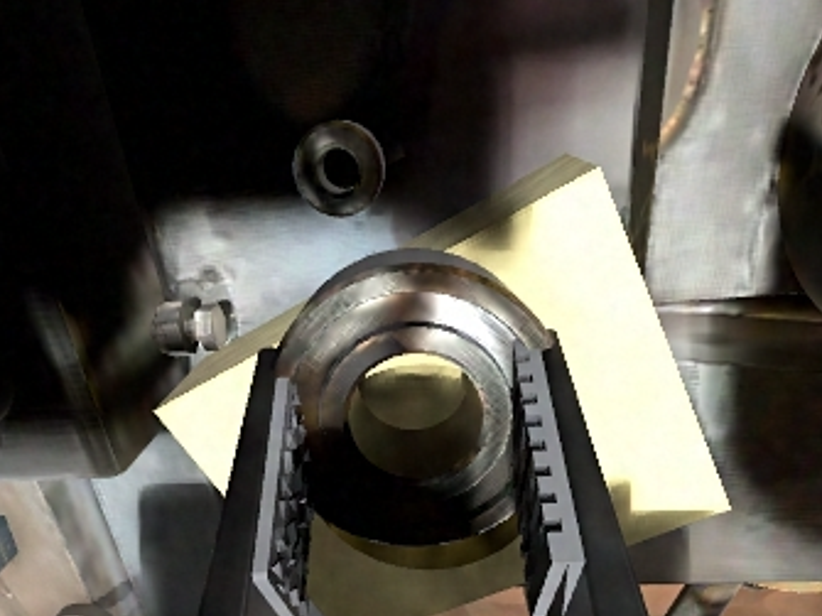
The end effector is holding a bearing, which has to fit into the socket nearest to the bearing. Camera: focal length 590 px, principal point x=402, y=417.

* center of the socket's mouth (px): x=425, y=476
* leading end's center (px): x=413, y=378
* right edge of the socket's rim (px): x=547, y=485
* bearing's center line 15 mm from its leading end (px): x=415, y=405
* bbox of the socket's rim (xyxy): [304, 364, 549, 569]
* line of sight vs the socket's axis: 34°
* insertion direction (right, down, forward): [0.06, -0.47, 0.88]
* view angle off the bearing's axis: 18°
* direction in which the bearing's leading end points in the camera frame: [-0.01, -0.37, 0.93]
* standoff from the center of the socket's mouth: 3.3 mm
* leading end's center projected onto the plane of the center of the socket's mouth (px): x=413, y=371
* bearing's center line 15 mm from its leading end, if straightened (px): x=409, y=413
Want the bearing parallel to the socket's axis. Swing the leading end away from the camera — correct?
no
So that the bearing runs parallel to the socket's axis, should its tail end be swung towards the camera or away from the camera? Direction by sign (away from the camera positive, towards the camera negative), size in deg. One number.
6
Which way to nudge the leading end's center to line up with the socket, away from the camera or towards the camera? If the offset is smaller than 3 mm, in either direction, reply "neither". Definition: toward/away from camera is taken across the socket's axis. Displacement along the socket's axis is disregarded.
away
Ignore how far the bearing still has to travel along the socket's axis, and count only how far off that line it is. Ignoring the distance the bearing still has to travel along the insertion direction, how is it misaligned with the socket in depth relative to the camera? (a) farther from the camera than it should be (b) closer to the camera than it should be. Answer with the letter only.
b
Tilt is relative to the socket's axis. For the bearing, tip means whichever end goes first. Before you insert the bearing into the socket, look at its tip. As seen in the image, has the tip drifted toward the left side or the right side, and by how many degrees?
The left side, 4 degrees
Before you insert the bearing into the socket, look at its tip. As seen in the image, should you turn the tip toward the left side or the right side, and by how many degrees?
The right side, 4 degrees
